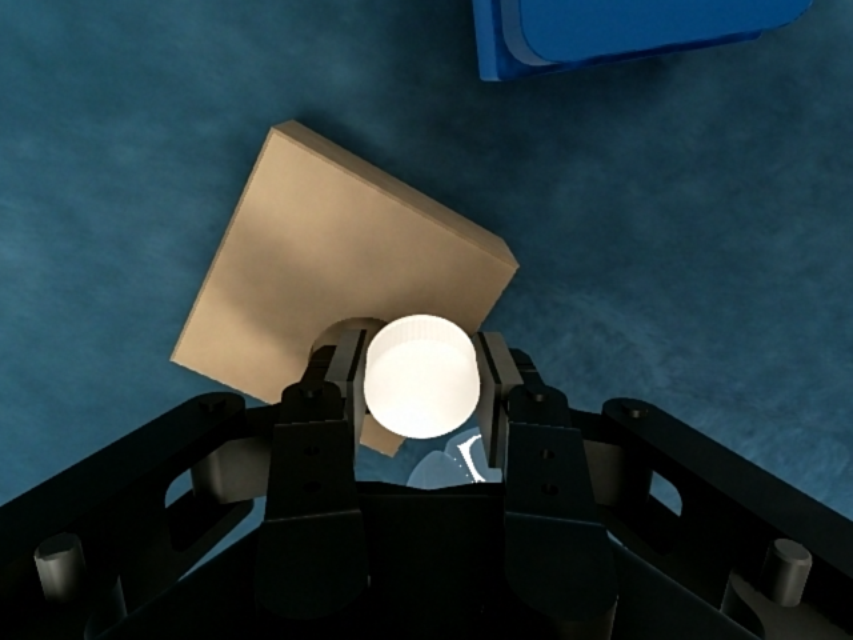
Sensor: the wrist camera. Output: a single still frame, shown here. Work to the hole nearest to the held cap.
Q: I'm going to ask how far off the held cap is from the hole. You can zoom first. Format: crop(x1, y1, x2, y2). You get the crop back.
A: crop(270, 190, 600, 520)
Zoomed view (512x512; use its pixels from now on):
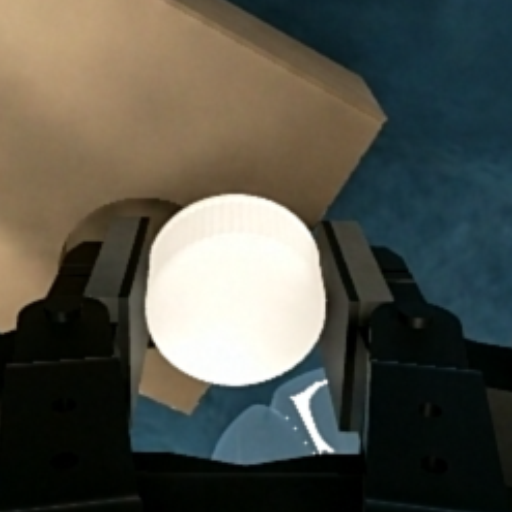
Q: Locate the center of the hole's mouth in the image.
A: (144, 275)
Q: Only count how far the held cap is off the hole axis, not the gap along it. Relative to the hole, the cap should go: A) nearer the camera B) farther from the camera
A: B
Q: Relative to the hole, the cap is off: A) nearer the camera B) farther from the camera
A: A
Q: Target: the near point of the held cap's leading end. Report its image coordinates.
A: (240, 194)
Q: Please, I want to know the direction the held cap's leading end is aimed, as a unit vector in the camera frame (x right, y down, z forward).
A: [-0.03, -0.44, 0.90]
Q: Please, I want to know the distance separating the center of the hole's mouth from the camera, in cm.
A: 16.6 cm
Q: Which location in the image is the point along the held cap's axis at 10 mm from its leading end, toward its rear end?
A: (235, 300)
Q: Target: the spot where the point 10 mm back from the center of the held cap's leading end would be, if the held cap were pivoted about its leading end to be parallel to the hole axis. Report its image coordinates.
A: (235, 298)
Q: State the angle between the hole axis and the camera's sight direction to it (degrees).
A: 29
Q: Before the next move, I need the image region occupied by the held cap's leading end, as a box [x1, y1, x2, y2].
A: [148, 194, 319, 342]
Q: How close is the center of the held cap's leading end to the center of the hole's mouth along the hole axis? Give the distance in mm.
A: 6.3 mm
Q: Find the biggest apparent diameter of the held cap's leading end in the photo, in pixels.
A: 172
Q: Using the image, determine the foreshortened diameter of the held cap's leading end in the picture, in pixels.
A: 147
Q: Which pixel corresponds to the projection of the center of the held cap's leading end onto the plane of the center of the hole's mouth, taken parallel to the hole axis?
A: (233, 255)
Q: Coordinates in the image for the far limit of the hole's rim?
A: (143, 348)
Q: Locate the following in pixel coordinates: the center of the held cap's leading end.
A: (234, 271)
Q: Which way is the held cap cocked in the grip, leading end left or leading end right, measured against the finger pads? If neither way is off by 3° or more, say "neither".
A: neither
